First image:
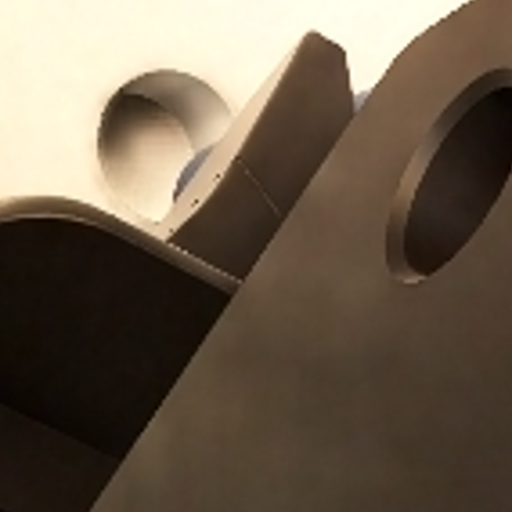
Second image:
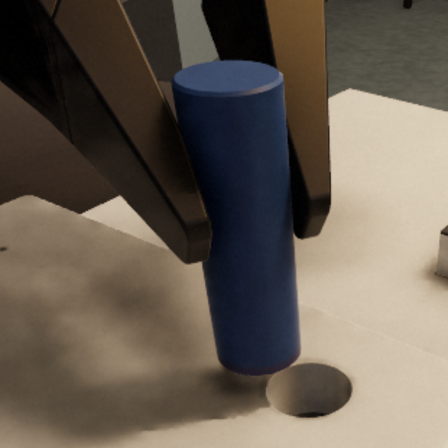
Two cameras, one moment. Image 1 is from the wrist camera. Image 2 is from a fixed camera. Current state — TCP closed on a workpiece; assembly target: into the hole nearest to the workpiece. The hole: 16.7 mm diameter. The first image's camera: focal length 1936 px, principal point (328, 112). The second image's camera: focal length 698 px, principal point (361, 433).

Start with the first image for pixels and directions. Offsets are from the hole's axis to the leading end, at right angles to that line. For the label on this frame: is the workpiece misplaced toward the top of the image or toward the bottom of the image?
Bottom
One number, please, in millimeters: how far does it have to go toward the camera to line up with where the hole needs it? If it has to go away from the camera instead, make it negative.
+1.5 mm
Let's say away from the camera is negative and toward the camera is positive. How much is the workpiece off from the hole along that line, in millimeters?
-1.5 mm
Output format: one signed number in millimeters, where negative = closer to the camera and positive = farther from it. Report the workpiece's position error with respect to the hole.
1.5
